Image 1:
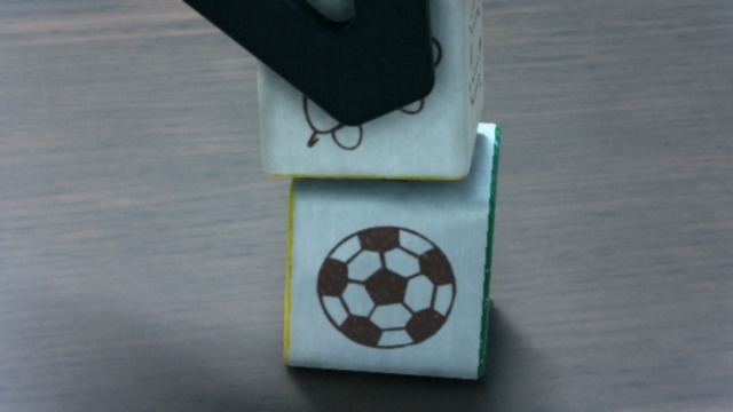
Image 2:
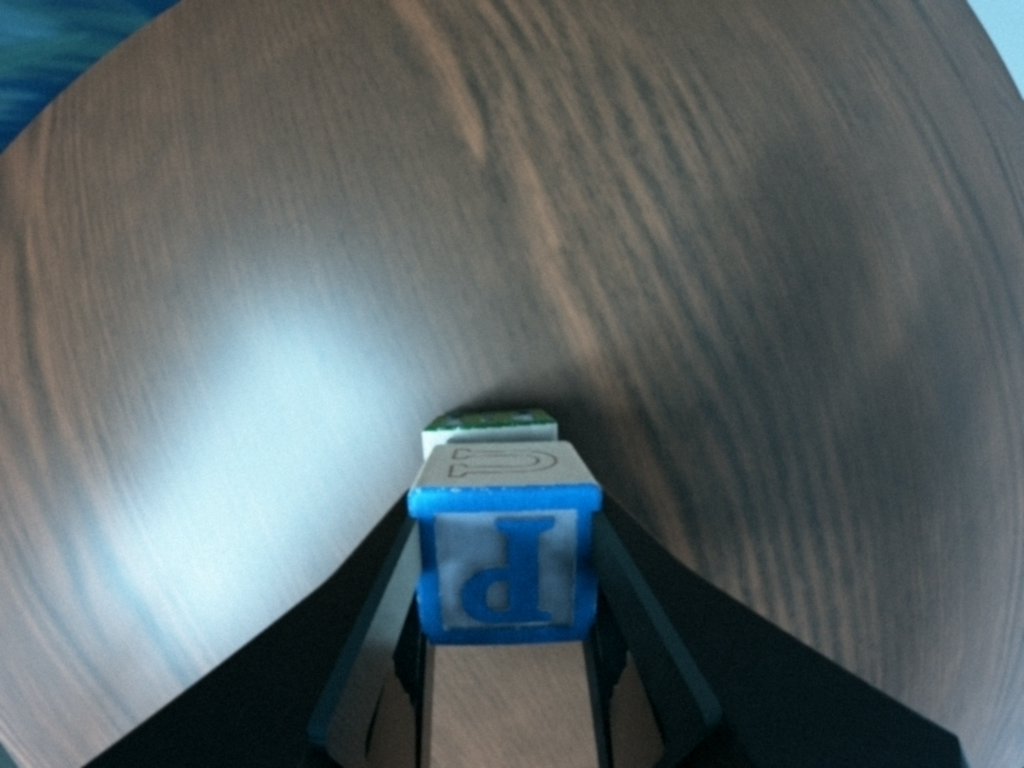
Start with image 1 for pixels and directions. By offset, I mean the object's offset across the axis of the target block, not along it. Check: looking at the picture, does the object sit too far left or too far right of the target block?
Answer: Too far left
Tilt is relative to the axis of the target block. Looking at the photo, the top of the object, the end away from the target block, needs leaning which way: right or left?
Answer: right
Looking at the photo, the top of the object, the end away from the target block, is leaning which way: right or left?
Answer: left
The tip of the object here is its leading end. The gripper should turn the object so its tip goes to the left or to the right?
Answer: So the tip goes to the left.
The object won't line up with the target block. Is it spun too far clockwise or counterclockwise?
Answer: It's spun 3° too far clockwise.
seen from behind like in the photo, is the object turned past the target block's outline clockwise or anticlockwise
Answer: clockwise
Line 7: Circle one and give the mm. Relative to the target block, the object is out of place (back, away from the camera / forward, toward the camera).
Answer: Forward, toward the camera, 1.6 mm
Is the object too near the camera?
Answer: Yes
